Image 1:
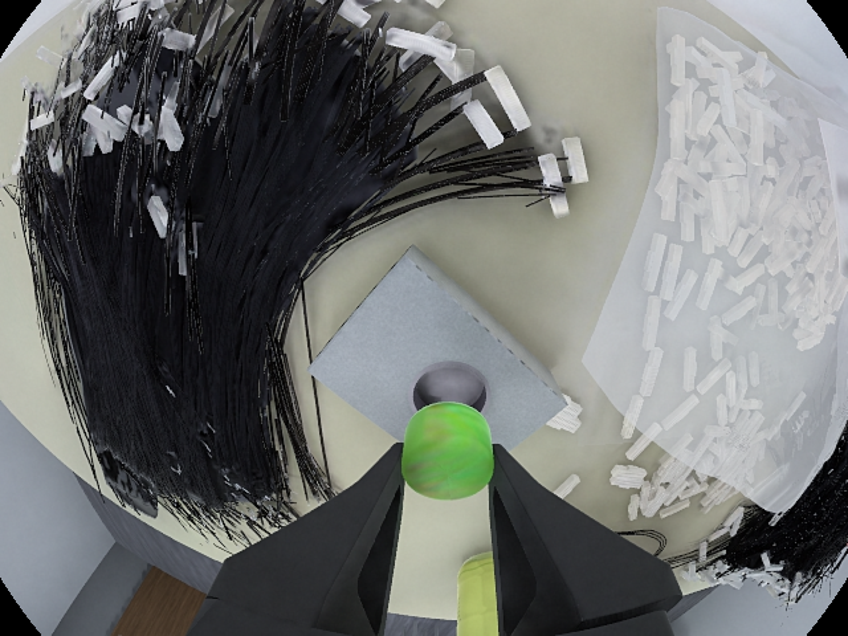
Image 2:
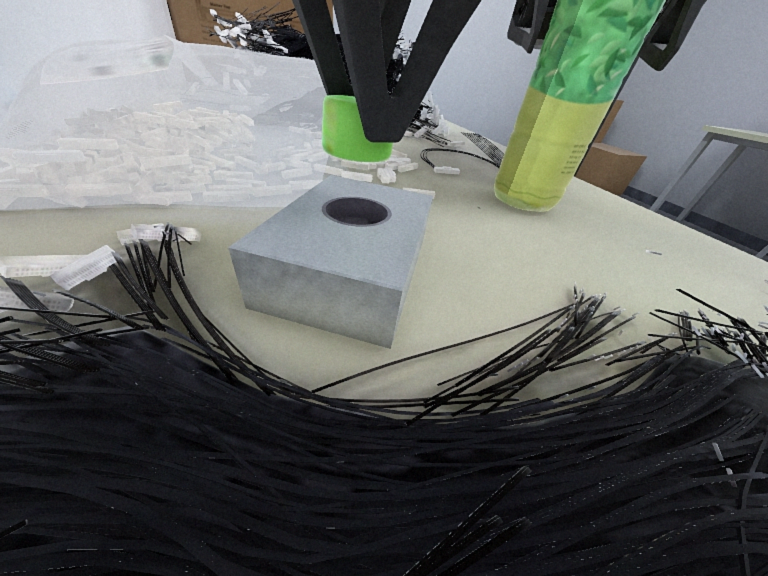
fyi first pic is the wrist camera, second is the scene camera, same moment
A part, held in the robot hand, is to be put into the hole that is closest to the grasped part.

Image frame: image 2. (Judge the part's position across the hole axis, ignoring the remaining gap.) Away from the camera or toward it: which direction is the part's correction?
Away from the camera.

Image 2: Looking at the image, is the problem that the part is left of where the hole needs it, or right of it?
It's left of it.

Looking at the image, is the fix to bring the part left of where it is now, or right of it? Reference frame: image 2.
The fix is to bring it right.
